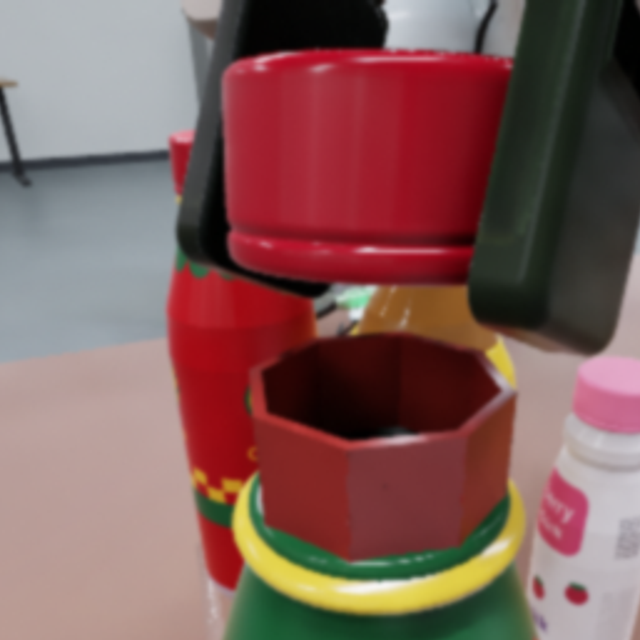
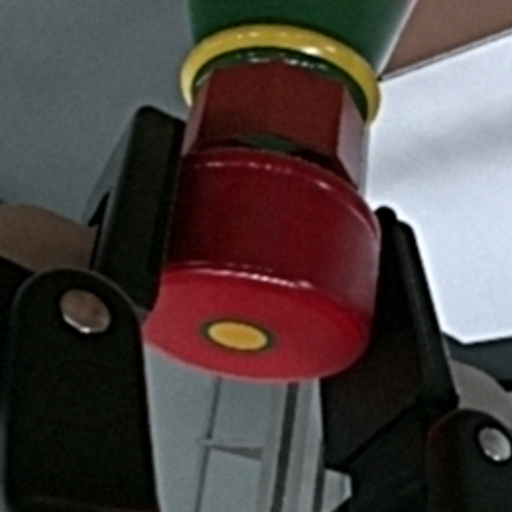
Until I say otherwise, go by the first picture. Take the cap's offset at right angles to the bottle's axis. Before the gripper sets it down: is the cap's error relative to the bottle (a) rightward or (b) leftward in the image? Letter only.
a
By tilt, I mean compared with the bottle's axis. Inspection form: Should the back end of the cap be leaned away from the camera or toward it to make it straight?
The back end should be leaned 9° toward the camera.
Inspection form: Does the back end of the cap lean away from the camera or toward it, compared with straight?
The back end leans 9° away from the camera.
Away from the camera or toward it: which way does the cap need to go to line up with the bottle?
toward
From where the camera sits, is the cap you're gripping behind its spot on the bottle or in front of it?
Behind
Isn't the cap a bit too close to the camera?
No
